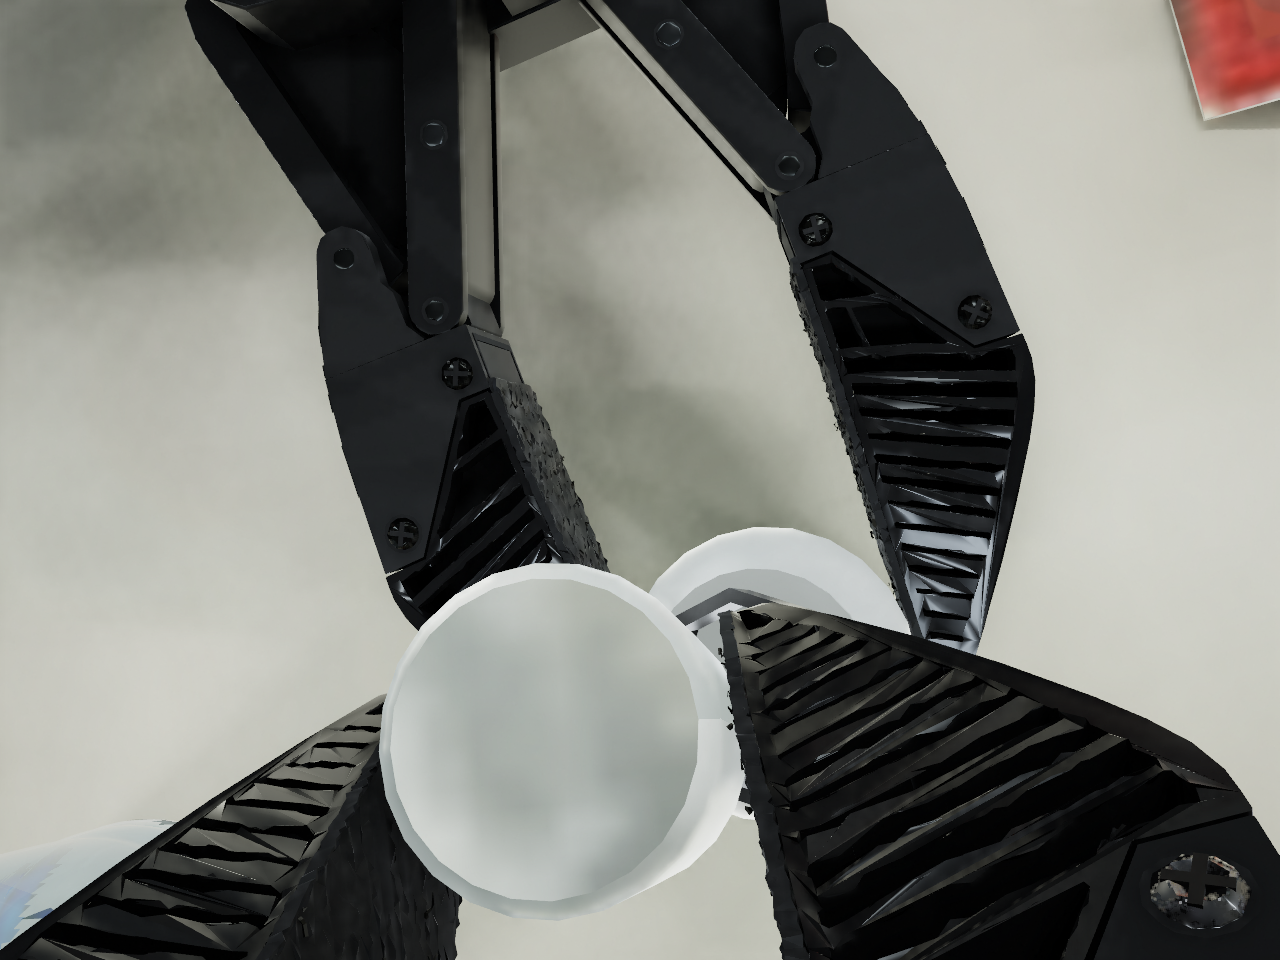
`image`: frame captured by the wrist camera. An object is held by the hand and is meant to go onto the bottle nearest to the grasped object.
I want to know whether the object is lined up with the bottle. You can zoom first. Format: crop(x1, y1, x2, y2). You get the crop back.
crop(200, 190, 970, 960)
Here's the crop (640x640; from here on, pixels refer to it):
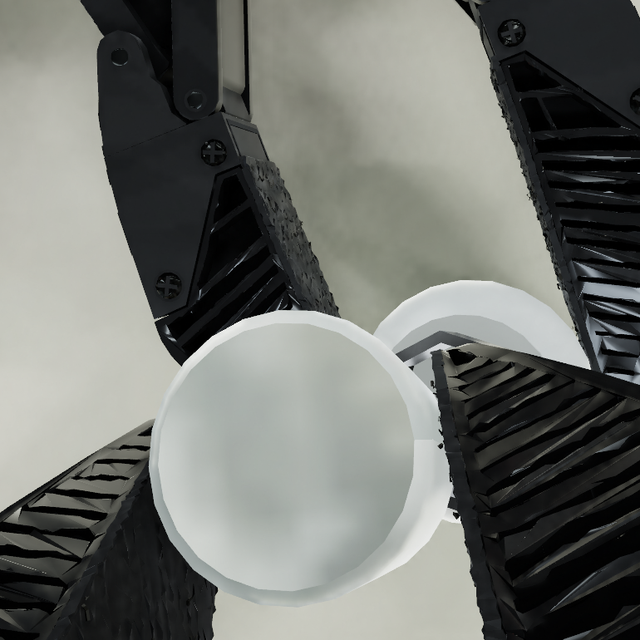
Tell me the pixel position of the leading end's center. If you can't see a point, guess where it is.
(338, 462)
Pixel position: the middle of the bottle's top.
(447, 419)
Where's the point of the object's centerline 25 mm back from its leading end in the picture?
(287, 453)
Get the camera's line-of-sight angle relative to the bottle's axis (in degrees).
6.9°
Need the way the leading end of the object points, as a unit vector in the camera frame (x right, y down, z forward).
[0.16, 0.24, 0.96]
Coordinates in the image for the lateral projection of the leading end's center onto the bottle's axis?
(439, 424)
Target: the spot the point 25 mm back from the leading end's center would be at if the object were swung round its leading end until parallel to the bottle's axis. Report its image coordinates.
(284, 492)
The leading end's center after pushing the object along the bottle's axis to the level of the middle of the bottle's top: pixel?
(353, 454)
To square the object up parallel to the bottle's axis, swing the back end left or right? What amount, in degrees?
Left, 0.6°
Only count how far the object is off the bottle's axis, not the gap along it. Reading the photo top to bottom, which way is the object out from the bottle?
Toward the bottom
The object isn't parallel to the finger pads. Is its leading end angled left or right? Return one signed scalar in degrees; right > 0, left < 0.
0.0
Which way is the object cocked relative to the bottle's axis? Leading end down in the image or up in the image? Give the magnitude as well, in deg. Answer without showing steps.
Down, 8.0°
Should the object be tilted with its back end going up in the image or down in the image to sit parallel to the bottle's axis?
Down
